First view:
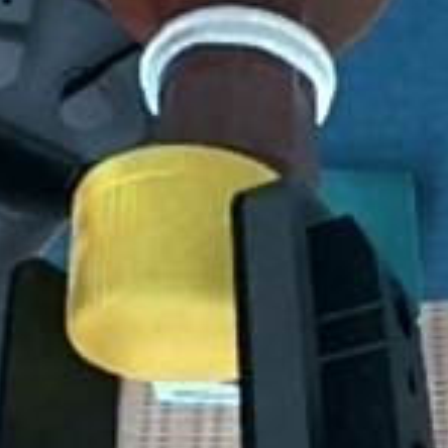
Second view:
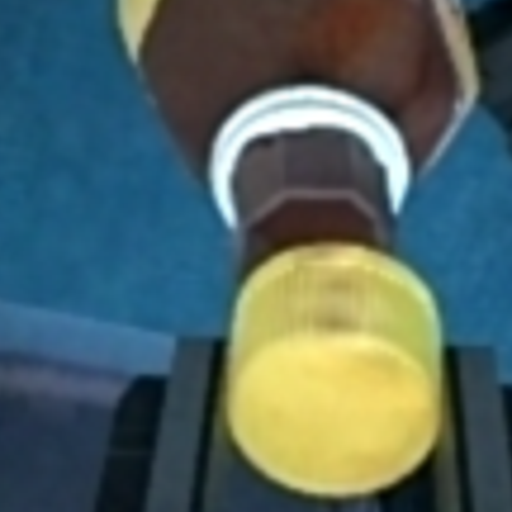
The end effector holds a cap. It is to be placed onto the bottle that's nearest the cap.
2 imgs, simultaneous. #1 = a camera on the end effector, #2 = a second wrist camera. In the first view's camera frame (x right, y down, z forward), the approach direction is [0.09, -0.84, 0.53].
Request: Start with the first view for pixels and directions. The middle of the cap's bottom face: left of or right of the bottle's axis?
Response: Left

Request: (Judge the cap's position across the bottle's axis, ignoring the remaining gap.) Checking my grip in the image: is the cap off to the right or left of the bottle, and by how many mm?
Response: Left, 6.2 mm
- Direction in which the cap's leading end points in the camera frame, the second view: [0.02, -0.65, 0.76]
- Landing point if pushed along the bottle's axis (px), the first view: x=190, y=165
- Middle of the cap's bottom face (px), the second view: x=333, y=328
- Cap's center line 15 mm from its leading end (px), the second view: x=330, y=400
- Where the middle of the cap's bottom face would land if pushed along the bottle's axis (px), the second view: x=330, y=297
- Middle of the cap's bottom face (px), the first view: x=186, y=208
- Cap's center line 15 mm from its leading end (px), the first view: x=187, y=310
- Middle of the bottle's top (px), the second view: x=314, y=254
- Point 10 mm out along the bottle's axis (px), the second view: x=318, y=299

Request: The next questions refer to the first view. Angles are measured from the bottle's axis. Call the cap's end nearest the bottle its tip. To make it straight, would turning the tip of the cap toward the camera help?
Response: Yes

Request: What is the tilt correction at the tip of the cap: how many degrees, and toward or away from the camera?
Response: 2° toward the camera

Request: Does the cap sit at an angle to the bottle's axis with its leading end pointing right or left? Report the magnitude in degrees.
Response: Left, 5°

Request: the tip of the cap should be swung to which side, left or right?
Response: right

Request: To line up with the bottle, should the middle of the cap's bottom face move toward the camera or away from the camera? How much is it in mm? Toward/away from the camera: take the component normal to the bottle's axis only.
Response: Away, 5.5 mm
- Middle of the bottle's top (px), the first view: x=232, y=190
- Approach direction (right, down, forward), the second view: [-0.07, -0.67, 0.74]
